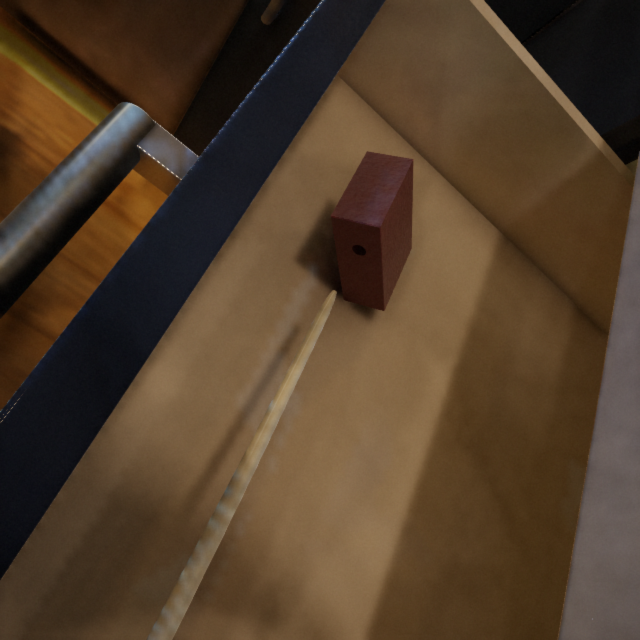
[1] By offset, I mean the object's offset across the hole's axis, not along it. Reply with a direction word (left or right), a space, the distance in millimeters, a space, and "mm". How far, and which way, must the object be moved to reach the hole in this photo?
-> right 1.7 mm
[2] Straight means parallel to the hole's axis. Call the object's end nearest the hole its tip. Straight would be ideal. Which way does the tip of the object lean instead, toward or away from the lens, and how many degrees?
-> Away from the lens, 16.1°
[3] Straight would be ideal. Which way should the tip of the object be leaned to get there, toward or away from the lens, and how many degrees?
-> Toward the lens, 16.1°
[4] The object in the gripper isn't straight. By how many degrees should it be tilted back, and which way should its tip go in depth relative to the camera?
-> 16.1°, tip toward the camera
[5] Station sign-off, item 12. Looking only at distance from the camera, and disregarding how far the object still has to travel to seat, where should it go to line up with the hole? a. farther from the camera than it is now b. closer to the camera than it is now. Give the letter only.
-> a
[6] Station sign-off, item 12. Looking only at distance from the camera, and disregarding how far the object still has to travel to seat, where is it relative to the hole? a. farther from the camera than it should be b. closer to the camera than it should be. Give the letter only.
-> b
